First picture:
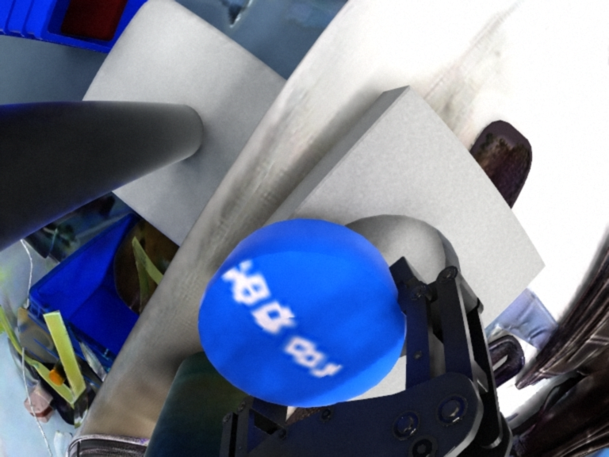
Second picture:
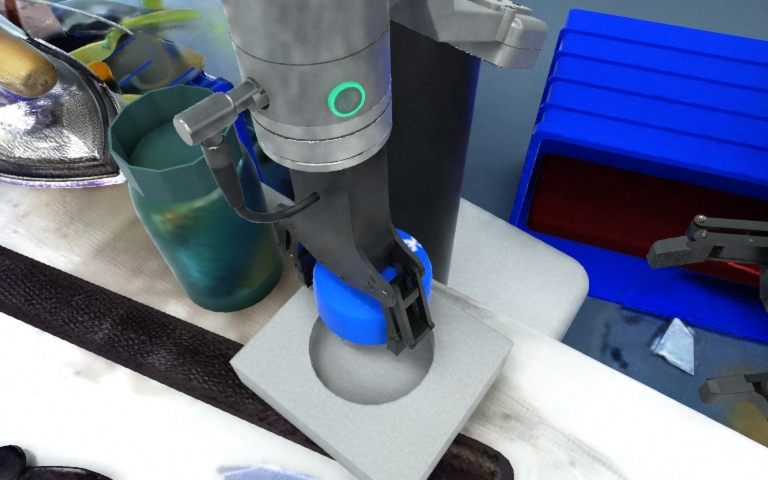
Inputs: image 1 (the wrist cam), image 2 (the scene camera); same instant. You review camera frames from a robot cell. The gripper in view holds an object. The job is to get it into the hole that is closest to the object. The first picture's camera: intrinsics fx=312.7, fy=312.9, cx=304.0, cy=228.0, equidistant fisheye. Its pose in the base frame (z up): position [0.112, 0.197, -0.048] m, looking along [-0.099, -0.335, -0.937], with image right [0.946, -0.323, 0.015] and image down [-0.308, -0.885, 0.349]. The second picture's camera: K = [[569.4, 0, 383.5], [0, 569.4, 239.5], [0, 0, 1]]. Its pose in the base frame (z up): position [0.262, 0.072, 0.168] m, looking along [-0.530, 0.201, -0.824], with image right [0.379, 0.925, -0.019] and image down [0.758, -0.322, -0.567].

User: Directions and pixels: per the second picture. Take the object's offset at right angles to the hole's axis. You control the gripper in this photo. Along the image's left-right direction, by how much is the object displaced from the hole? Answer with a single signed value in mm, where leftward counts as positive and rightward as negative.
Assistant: -2.9 mm
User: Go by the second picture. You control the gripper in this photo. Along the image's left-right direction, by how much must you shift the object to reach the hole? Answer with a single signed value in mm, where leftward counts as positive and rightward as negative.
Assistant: +2.9 mm
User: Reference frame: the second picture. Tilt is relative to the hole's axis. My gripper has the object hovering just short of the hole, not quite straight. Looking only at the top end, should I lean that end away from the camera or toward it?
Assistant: Toward the camera.
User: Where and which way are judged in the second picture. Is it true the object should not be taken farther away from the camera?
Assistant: Yes
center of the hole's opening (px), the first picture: (380, 300)
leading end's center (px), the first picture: (305, 303)
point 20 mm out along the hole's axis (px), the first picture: (391, 329)
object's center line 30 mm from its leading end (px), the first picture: (300, 353)
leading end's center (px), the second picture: (372, 294)
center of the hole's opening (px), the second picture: (371, 343)
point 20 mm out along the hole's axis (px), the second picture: (370, 328)
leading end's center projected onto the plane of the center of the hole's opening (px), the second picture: (372, 297)
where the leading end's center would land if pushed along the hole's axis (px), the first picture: (305, 298)
